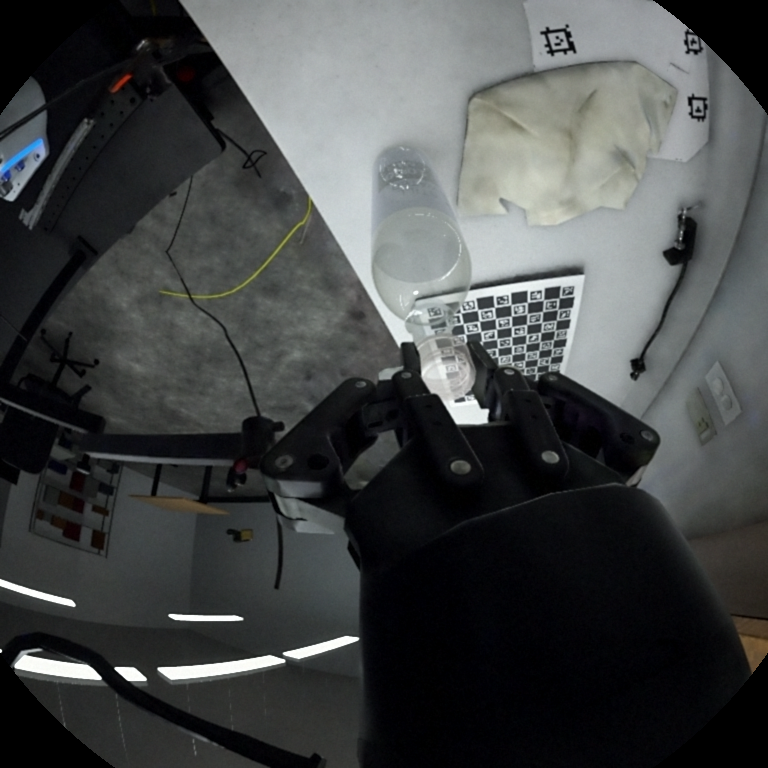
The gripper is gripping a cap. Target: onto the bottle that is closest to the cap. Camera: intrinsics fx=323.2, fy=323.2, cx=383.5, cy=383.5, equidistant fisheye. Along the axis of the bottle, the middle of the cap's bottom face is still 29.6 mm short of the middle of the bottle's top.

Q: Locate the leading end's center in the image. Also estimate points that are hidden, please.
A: (440, 357)

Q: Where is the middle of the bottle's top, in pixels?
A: (430, 324)

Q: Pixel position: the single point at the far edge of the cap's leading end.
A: (443, 378)

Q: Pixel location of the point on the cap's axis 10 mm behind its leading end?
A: (443, 369)

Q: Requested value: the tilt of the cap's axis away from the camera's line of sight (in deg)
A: 39°

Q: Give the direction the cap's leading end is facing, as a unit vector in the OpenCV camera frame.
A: [-0.02, -0.67, 0.74]

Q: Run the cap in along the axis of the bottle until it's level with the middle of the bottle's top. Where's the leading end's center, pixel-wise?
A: (433, 317)

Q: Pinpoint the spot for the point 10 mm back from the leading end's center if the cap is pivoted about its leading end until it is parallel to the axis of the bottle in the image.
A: (442, 372)

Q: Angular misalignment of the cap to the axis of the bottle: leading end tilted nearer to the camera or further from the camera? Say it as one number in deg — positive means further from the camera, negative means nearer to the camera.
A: 15

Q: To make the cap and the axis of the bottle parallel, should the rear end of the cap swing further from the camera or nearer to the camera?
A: Further

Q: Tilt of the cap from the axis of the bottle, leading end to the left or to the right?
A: Left

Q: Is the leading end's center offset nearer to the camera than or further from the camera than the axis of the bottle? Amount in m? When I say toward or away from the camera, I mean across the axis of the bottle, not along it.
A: Nearer, 0.0062 m

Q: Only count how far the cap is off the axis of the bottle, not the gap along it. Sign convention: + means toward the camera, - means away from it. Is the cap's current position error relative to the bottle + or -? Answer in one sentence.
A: The error is +.

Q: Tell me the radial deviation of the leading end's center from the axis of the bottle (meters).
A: 0.0067 m
